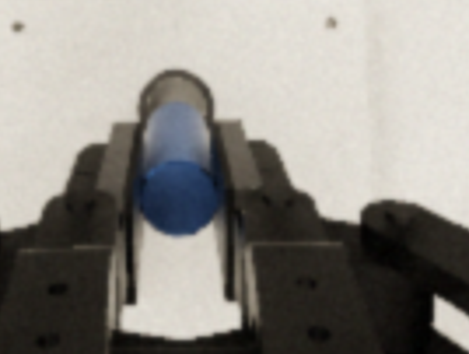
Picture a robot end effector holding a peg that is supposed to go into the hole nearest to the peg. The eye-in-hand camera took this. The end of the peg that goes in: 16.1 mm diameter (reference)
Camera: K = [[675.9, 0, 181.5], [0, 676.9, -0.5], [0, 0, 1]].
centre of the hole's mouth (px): (176, 107)
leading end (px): (176, 129)
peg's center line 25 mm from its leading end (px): (177, 159)
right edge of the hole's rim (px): (205, 107)
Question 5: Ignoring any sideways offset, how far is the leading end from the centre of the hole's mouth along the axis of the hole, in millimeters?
Unclear from nearly end-on: roughly 0 to 15 mm. A look from the side would settle it.
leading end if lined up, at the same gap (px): (175, 108)
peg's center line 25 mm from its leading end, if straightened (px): (174, 134)
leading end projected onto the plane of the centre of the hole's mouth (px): (176, 128)
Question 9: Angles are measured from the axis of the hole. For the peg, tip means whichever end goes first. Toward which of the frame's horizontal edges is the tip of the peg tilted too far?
Toward the top edge
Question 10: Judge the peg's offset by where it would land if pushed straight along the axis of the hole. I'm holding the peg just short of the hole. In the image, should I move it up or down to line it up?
up
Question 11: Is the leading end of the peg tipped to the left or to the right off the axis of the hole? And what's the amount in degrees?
1.3 deg left
